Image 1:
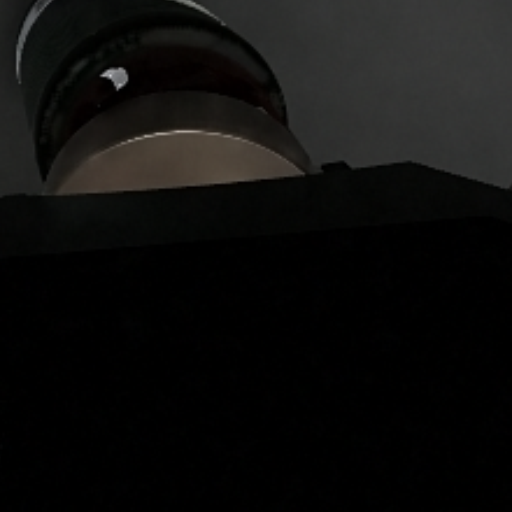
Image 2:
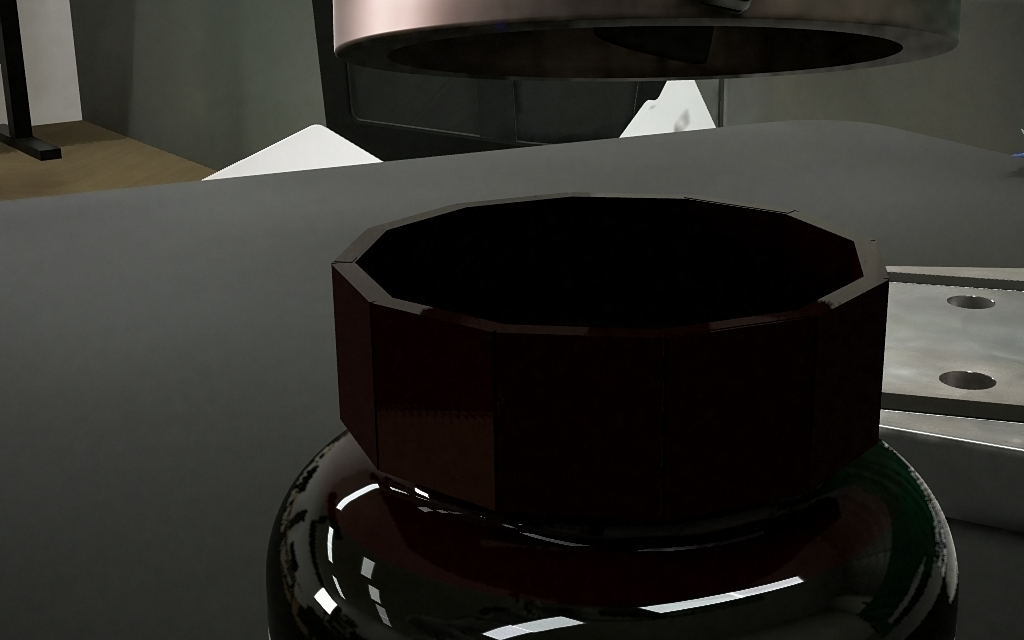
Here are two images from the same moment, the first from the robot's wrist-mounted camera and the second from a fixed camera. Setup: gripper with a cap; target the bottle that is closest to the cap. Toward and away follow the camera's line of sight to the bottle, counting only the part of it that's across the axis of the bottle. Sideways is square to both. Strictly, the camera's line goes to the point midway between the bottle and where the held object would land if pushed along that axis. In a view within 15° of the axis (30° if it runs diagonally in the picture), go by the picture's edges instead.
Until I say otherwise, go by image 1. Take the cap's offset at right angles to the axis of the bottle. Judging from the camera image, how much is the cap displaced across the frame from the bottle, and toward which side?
6.0 mm toward the left
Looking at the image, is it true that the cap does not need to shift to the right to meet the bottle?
No
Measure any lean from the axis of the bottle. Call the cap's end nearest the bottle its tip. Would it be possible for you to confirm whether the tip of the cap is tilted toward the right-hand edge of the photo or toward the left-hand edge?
It is tilted toward the right-hand edge.
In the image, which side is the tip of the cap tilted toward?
Right
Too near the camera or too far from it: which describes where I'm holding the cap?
Too near the camera.
